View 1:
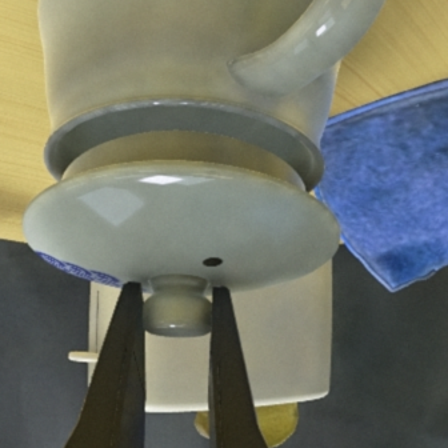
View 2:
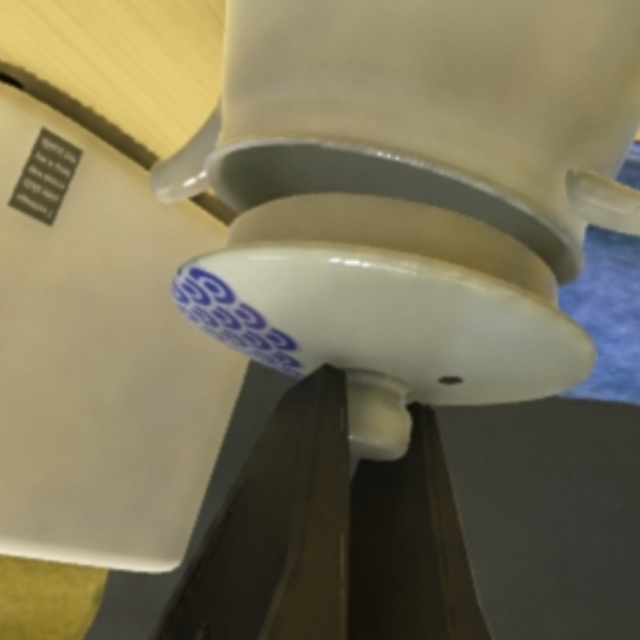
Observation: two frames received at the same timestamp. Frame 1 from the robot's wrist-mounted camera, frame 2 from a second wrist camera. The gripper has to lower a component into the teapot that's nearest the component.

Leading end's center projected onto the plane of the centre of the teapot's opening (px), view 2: (399, 227)
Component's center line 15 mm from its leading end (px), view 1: (179, 268)
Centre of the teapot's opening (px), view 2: (387, 228)
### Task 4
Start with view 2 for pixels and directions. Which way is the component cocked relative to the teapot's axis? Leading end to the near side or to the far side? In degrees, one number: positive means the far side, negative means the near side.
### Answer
7
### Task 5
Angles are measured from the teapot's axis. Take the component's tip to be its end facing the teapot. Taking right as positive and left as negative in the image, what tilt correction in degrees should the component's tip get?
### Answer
5°
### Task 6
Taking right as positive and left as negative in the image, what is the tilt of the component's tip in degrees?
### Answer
-5°
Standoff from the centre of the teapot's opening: 6.6 mm
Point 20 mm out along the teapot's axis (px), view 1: (178, 265)
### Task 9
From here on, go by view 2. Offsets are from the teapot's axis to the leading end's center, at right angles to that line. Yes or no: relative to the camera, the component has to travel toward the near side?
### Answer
No
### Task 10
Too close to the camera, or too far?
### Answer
Too close.
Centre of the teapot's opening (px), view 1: (183, 177)
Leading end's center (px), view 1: (182, 200)
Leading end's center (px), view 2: (389, 266)
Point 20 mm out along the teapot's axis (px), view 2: (354, 348)
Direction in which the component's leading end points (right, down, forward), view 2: [0.18, -0.86, 0.48]
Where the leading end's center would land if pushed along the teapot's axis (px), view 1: (184, 172)
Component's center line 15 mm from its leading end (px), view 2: (373, 360)
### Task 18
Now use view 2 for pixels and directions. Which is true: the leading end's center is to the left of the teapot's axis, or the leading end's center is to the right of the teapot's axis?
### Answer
Right
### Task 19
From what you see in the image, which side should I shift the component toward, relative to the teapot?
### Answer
The left
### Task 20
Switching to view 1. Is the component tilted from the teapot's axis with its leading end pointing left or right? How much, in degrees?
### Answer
0 degrees
